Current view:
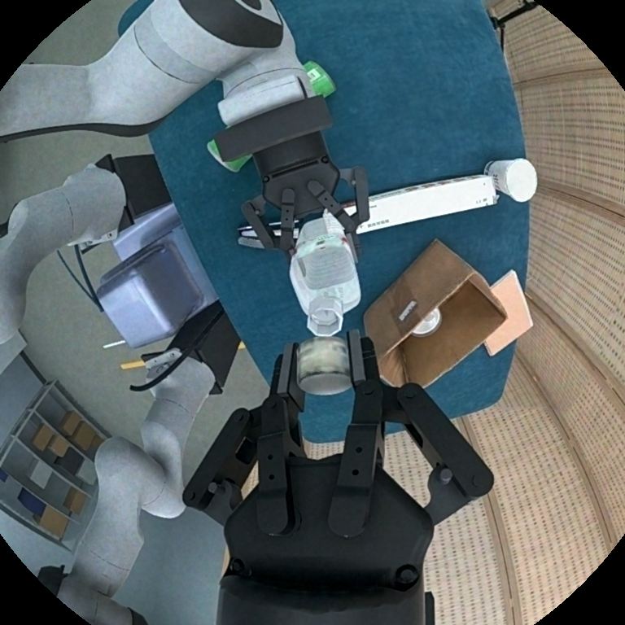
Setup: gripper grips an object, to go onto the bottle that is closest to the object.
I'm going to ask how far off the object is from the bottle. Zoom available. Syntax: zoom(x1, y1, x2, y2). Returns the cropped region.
zoom(230, 240, 400, 410)
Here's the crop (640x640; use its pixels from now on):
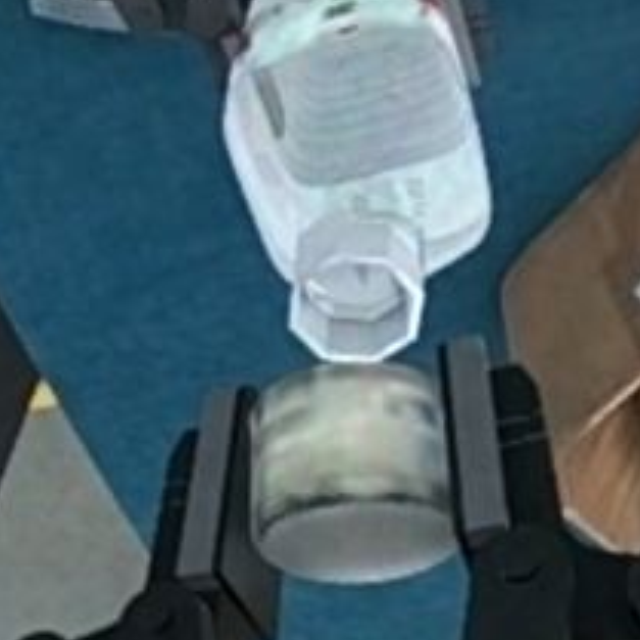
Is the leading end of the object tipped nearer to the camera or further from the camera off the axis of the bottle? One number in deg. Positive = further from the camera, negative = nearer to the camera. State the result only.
-17
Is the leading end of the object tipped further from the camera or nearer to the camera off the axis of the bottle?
nearer
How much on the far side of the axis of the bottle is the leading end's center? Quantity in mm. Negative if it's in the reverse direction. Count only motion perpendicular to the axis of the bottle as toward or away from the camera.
-6.3
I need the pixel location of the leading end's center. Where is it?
[354, 420]
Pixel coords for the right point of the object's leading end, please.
[458, 415]
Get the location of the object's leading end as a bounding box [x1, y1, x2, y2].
[250, 359, 458, 471]
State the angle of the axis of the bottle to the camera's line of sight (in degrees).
35
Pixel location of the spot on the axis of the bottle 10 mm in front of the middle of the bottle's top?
[355, 342]
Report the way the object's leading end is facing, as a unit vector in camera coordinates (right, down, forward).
[-0.02, -0.76, 0.65]
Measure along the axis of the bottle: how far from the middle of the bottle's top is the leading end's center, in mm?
38.9 mm
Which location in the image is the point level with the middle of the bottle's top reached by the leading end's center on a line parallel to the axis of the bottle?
[354, 283]
